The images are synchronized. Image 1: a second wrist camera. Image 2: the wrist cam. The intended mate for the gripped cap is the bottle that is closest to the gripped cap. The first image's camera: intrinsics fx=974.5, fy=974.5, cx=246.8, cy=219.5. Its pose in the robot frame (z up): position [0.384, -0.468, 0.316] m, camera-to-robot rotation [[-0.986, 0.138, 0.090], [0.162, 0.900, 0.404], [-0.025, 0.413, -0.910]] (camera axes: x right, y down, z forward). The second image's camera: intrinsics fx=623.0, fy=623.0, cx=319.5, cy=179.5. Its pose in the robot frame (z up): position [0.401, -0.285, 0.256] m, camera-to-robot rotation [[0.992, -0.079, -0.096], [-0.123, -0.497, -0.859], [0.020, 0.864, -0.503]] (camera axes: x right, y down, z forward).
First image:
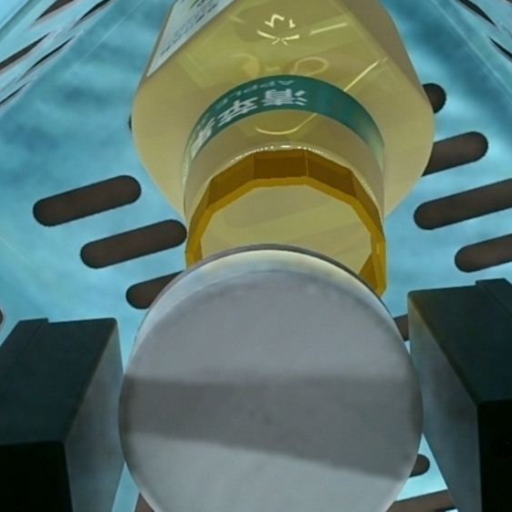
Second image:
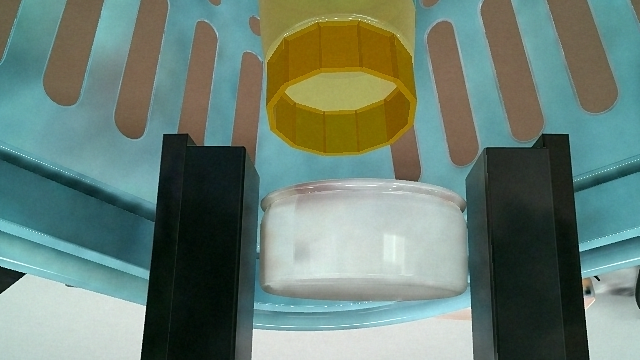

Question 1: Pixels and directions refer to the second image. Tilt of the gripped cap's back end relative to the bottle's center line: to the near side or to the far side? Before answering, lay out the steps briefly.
Leading end at (362, 204)
10 mm back along its center line: (362, 256)
If it were straight, that would be at (365, 252)
The difference has a component of 5.4 px to the far side
At about 2.13 px/mm, that's 5.4 / 2.13 = 2.5 mm
Its back end leans asin(2.5 / 10) = 14° that way, so its leading end points to the near side
Final answer: far side
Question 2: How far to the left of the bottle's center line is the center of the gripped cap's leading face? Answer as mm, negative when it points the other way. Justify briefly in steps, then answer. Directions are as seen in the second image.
Leading end at (362, 204), bottle at (341, 116)
Gap along the axis ≈ 24.3 mm
Pushed straight on, it lands at (356, 103)
Its miss has a component of 15.2 px right
Scale that way ≈ 4.65 px/mm
Offset = 15.2 / 4.65 = 3.3 mm
Final answer: -3.3
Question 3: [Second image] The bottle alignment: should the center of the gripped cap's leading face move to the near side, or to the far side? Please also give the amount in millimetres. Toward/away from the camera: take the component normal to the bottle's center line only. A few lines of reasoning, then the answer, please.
The second image: leading end at (362, 204), bottle at (341, 116)
The first image: leading end at (267, 378), bottle at (286, 270)
Let g be the gap along the axis, d the offset away from the second image's camera, and s the offset to the right in the second image
s ≈ 3.3 mm
In the second image it looks 17.1 mm out along the axis: 0.81 g + 0.59 d - 0.01 s = 17.1
In the first image it looks 15.2 mm out along the axis: 0.46 g - 0.89 d + 0.07 s = 15.2
Solving: g = 24.3 mm, d = -4.3 mm
Final answer: far side, 4.3 mm
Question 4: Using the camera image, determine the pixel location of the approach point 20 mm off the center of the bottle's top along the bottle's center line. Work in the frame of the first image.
(287, 334)
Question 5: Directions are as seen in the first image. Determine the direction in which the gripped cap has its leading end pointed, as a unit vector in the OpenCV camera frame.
[0.00, -0.16, 0.99]
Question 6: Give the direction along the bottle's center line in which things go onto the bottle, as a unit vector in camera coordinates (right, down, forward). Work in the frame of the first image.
[0.03, -0.41, 0.91]
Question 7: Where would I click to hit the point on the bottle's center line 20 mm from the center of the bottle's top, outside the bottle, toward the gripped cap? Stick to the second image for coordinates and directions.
(345, 196)
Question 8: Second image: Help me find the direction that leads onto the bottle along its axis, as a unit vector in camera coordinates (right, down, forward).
[-0.02, -0.86, 0.50]
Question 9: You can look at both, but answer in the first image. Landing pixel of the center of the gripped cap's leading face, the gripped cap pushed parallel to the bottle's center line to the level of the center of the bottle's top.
(268, 295)
